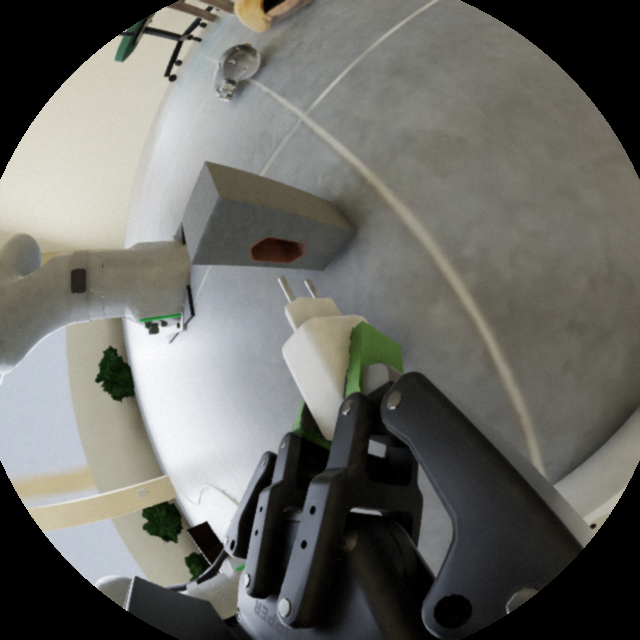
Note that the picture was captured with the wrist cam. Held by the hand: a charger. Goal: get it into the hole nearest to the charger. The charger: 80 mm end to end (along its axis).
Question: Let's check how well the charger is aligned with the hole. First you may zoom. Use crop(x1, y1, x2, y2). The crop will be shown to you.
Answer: crop(190, 190, 430, 430)
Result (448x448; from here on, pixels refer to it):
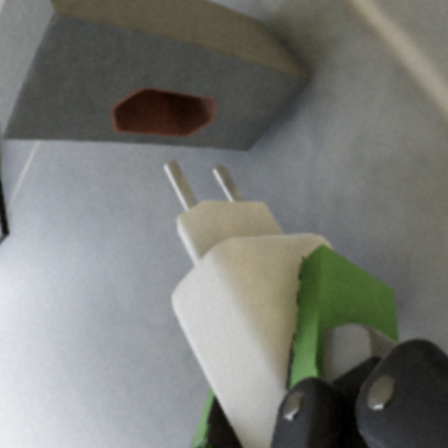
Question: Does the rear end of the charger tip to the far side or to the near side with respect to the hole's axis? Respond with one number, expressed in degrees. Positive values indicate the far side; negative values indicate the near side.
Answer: -4
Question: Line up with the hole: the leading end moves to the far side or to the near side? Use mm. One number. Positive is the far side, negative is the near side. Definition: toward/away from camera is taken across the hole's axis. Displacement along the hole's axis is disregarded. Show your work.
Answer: Leading end at (196, 167), hole at (167, 114)
Gap along the axis ≈ 11.5 mm
Pushed straight in, it lands at (179, 138)
Its miss has a component of 27.2 px to the far side
Scale that way ≈ 2.01 px/mm
Offset = 27.2 / 2.01 = 13.5 mm
Answer: -13.5
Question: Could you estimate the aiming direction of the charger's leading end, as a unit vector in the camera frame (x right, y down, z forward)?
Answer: [-0.46, -0.81, 0.37]
